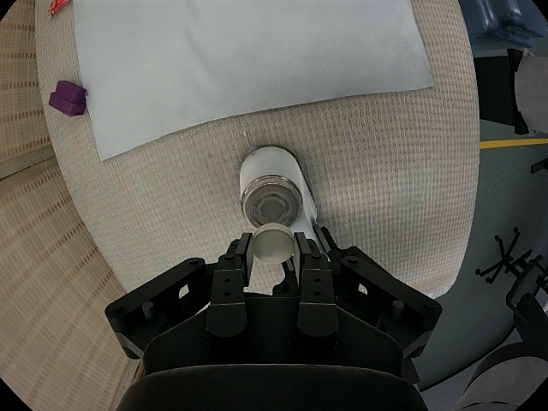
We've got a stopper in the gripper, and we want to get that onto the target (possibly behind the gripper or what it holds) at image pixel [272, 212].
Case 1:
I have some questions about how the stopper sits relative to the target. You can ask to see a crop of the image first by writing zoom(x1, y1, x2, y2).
zoom(220, 180, 320, 280)
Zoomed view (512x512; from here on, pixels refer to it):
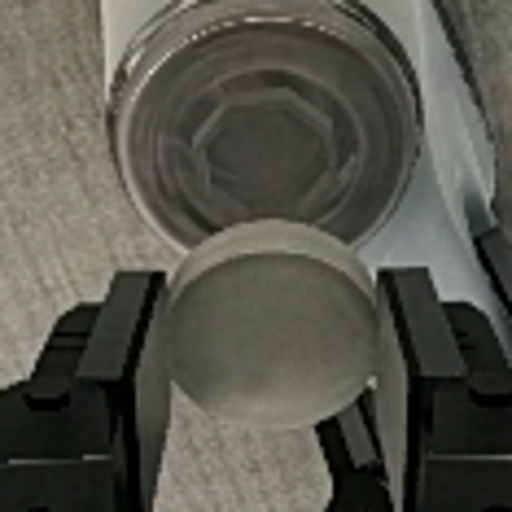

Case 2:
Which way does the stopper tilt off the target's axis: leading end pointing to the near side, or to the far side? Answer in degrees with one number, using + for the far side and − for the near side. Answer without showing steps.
0

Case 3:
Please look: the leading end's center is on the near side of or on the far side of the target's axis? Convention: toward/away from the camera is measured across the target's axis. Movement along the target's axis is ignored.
Far side

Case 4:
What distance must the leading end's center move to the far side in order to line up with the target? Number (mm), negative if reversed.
-7
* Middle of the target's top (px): (266, 167)
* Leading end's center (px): (272, 313)
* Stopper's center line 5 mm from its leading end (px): (272, 333)
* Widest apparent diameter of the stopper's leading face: 212 px
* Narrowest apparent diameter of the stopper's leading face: 177 px
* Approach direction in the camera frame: [-0.02, -0.41, 0.91]
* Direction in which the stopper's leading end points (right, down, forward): [-0.01, -0.40, 0.92]
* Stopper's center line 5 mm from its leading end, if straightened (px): (272, 333)
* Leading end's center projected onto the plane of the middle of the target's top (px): (267, 205)
